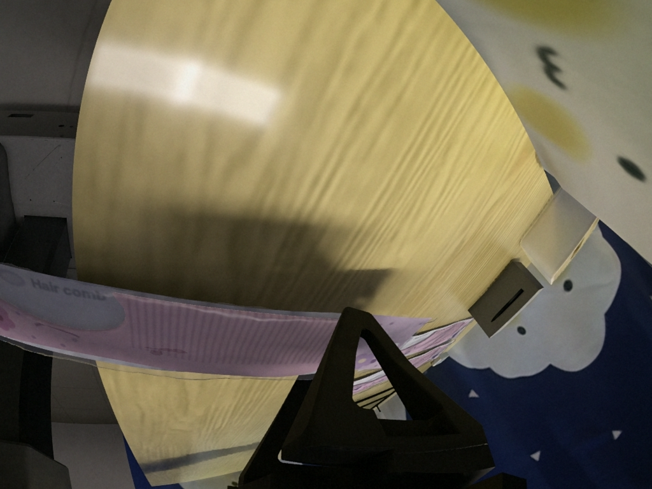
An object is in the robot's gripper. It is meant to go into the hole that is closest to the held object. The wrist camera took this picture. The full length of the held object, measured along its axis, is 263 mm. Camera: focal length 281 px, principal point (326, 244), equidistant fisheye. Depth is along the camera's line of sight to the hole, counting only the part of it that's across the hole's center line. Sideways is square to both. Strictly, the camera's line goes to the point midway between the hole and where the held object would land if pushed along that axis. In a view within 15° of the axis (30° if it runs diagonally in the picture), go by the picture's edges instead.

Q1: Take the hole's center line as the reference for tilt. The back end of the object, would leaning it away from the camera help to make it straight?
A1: No
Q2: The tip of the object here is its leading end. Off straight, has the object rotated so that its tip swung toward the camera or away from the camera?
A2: Toward the camera
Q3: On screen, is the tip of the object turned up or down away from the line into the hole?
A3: down
